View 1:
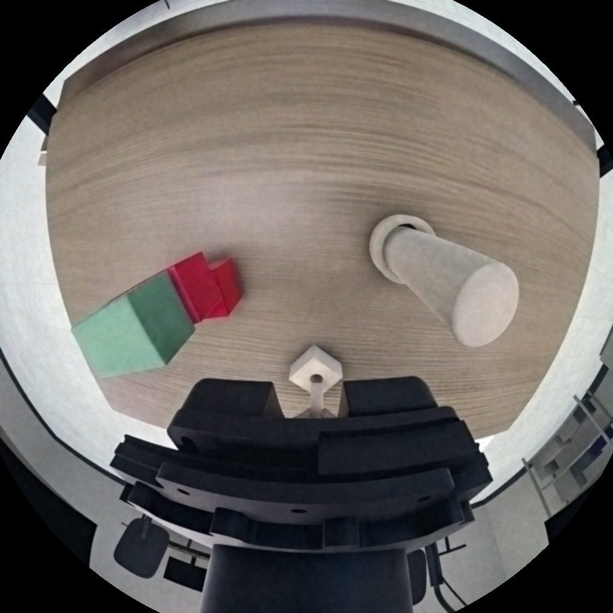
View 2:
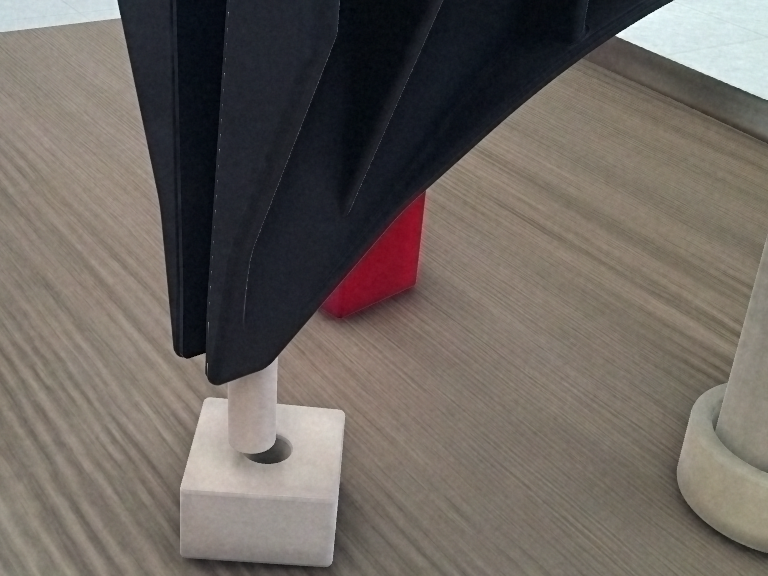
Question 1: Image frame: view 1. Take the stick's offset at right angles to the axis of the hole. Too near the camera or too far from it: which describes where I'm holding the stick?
Too far from it.
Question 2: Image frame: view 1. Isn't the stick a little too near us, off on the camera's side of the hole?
No
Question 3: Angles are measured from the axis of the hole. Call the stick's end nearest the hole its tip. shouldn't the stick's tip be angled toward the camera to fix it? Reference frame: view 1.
no
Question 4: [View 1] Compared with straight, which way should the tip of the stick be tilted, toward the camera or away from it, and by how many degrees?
Away from the camera, 2°
